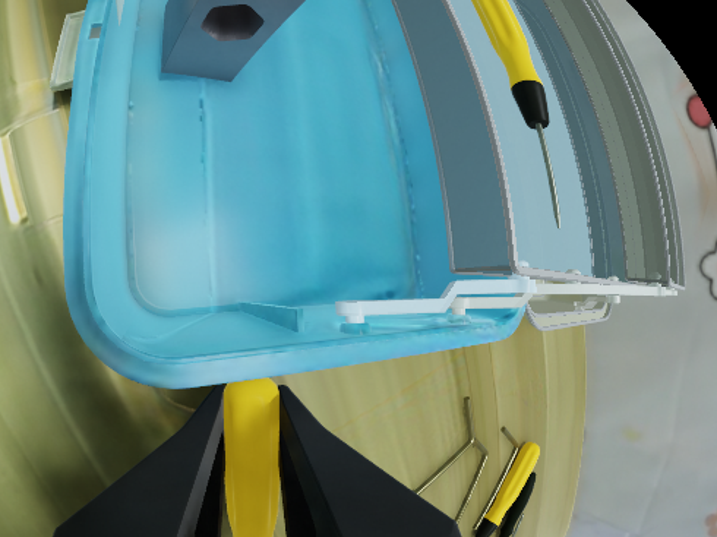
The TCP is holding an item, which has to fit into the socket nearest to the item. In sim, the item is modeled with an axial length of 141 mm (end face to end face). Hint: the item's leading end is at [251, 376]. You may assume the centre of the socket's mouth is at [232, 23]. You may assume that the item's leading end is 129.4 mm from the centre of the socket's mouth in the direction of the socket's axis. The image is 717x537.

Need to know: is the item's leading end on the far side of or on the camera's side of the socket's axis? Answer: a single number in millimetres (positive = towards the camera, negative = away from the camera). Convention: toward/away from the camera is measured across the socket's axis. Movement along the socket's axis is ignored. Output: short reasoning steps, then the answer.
Leading end at [251, 376], socket at [232, 23]
Gap along the axis ≈ 129.4 mm
Pushed straight in, it lands at [226, 23]
Its miss has a component of 1.1 px towards the camera
Scale that way ≈ 1.68 px/mm
Offset = 1.1 / 1.68 = 0.7 mm
So: +0.7

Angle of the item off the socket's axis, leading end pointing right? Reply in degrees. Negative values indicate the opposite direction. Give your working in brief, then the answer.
Leading end at [251, 376]
50 mm back along its center line: [252, 513]
If it were straight, that would be at [263, 513]
The difference has a component of 10.9 px left
At about 2.85 px/mm, that's 10.9 / 2.85 = 3.8 mm
Its back end leans asin(3.8 / 50) = 4° that way, so its leading end points right
So: +4

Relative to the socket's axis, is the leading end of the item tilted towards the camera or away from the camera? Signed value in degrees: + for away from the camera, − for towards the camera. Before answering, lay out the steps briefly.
Leading end at [251, 376]
50 mm back along its center line: [252, 513]
If it were straight, that would be at [263, 513]
The difference has a component of 1.2 px away from the camera
At about 1.58 px/mm, that's 1.2 / 1.58 = 0.8 mm
Its back end leans asin(0.8 / 50) = 1° that way, so its leading end points towards the camera
So: -1
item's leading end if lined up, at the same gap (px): [258, 375]
